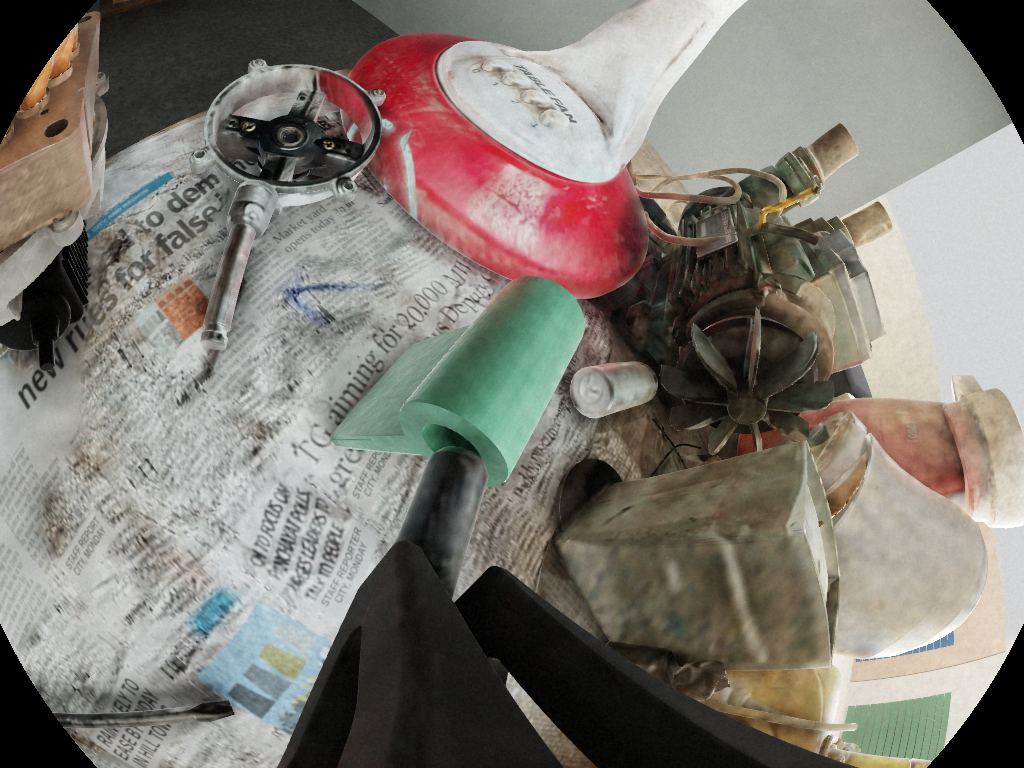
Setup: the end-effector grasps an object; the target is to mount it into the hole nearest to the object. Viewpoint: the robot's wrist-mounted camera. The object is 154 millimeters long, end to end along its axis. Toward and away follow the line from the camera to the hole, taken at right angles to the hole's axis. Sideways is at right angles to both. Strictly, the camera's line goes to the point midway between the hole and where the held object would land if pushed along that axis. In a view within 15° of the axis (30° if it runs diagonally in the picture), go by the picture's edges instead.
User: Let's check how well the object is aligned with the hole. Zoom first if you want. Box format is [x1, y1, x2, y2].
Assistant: [340, 390, 550, 600]
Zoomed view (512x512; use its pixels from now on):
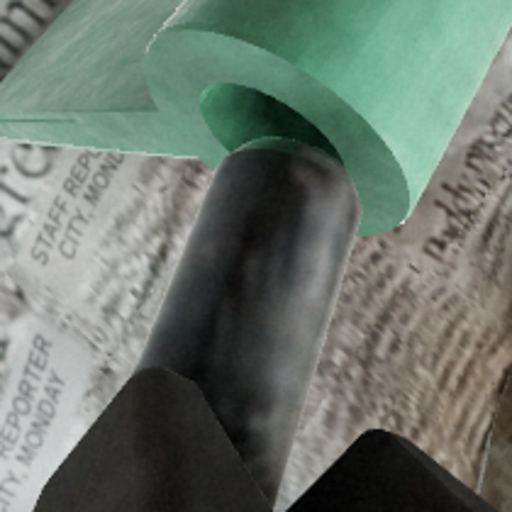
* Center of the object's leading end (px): (295, 173)
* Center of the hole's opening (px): (270, 141)
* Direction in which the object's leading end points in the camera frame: [0.21, -0.68, 0.71]
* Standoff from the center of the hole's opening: 4 mm
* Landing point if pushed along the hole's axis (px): (315, 142)
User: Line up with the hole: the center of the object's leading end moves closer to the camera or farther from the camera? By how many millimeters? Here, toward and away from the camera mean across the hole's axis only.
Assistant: Farther, 5 mm
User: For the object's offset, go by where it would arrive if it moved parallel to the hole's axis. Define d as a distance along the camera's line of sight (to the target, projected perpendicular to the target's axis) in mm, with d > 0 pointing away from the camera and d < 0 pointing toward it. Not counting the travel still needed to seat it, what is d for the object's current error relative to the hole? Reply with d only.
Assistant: -5
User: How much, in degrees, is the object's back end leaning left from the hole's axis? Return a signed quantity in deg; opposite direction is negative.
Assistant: -11
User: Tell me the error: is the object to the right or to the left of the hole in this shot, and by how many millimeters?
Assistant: To the right, 3 millimeters
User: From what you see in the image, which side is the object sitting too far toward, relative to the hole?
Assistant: The right
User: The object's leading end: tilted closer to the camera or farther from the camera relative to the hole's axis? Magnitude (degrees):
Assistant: Farther, 8°
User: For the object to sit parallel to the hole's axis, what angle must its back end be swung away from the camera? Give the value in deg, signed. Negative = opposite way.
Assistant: 8
